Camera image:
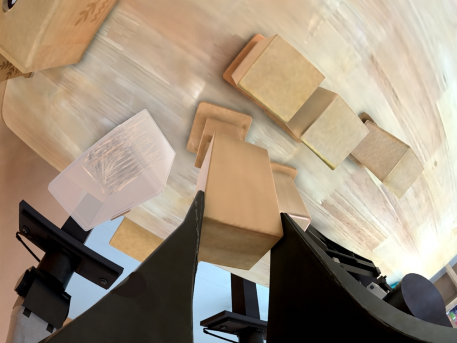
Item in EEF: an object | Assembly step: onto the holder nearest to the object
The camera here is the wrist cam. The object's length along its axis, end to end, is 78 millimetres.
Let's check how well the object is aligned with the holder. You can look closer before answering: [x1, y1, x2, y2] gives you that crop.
[140, 110, 350, 320]
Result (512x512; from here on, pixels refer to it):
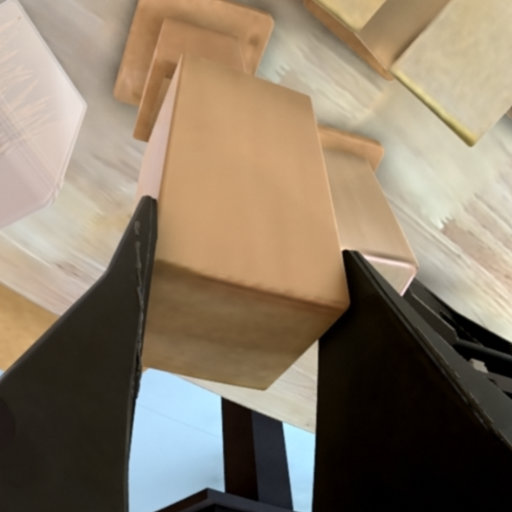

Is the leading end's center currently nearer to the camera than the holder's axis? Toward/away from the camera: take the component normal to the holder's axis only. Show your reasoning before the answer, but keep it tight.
Leading end at [224, 126], holder at [189, 112]
Gap along the axis ≈ 6.3 mm
Pushed straight on, it lands at [223, 118]
Its miss has a component of 6.7 px further from the camera
Scale that way ≈ 2.73 px/mm
Offset = 6.7 / 2.73 = 2.5 mm
=> no

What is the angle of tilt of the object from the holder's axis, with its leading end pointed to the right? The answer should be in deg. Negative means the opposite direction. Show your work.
Leading end at [224, 126]
50 mm back along its center line: [221, 244]
If it were straight, that would be at [232, 221]
The difference has a component of 11.1 px to the left
At about 4.08 px/mm, that's 11.1 / 4.08 = 2.7 mm
Its rear end leans asin(2.7 / 50) = 3° that way, so its leading end points to the right
=> 3

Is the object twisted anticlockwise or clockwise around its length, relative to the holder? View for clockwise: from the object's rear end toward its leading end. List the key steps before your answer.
Across its leading end, its midline runs from [161, 106] to [284, 146]
Matched to the holder, that would run from [160, 109] to [285, 144]
So it's rolled about 3° clockwise
=> clockwise

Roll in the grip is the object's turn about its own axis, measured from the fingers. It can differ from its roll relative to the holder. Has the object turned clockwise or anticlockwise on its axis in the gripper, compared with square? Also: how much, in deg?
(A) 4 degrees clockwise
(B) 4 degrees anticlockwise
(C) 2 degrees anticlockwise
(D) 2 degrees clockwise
D

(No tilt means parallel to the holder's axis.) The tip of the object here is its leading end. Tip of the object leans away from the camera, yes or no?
No

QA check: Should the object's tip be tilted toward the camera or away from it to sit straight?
The tip should be tilted 9° away from the camera.

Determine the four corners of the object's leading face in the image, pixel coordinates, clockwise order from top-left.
[183, 50], [312, 95], [258, 190], [143, 155]

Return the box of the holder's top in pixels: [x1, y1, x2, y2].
[131, 56, 250, 163]

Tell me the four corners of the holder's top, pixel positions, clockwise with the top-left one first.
[155, 56], [250, 84], [220, 163], [131, 139]

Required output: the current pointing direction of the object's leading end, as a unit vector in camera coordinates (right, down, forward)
[0.03, -0.62, 0.79]
